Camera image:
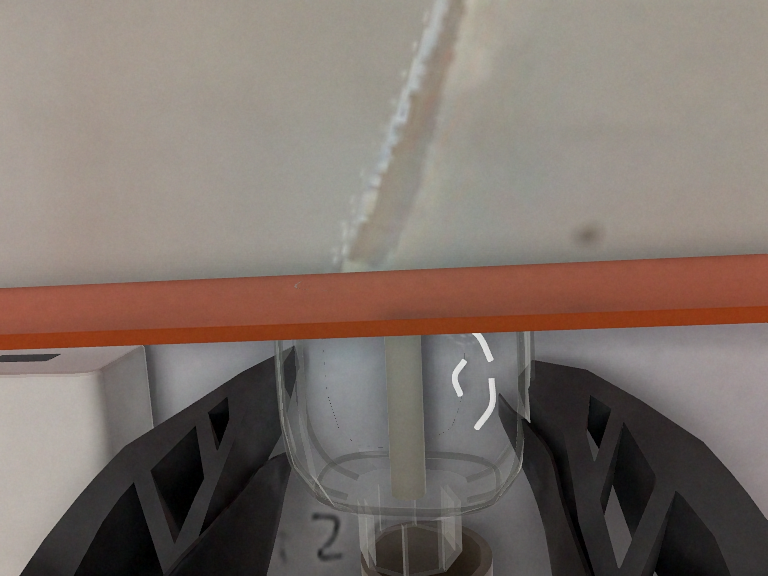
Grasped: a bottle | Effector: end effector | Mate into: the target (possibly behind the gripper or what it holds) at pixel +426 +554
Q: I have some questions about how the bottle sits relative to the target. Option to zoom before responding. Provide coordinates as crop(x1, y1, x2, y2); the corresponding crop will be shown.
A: crop(270, 196, 650, 576)
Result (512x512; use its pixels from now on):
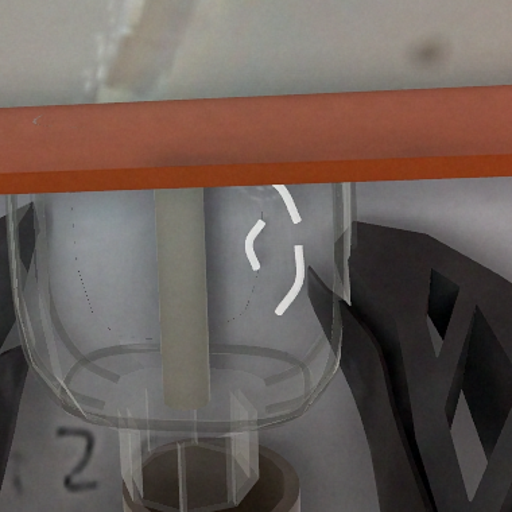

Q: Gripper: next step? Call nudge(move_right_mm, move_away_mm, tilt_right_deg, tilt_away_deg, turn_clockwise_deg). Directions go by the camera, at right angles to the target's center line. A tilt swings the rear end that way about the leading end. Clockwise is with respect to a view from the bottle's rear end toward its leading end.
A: nudge(2.9, -1.6, 0, -1, 0)
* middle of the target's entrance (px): (210, 482)
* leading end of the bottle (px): (189, 476)
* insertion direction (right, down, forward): [0.05, 0.98, 0.17]
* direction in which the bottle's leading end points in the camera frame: [0.04, 0.99, 0.16]

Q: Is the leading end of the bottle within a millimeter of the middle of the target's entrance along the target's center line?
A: yes
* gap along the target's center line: 0.2 mm
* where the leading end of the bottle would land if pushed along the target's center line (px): (189, 477)
